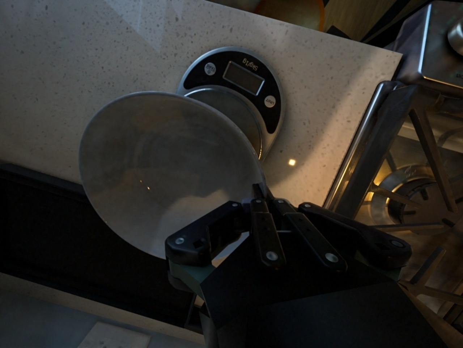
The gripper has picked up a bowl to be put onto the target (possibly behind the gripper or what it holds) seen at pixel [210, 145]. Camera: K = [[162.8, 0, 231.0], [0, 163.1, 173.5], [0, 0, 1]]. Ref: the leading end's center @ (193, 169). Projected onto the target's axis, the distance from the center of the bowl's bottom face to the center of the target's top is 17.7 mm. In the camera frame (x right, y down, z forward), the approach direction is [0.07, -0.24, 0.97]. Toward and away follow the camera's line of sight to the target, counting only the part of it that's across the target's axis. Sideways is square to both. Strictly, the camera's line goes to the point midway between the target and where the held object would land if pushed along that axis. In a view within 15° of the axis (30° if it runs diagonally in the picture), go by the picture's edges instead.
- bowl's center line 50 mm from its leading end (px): (178, 188)
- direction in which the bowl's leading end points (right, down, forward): [0.10, -0.41, 0.91]
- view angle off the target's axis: 12°
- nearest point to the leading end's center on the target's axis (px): (207, 146)
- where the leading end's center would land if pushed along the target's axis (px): (197, 166)

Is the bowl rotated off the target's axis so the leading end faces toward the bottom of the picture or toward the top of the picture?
up

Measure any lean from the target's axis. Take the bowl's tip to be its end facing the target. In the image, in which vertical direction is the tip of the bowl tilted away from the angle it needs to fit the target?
Up

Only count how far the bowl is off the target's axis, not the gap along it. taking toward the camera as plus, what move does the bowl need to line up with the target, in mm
+32.0 mm

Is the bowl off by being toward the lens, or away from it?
Away from the lens, 32.0 mm.

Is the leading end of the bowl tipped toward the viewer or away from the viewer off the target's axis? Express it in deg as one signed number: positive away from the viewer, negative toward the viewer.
-7

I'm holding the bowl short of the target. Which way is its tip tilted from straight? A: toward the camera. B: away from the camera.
A
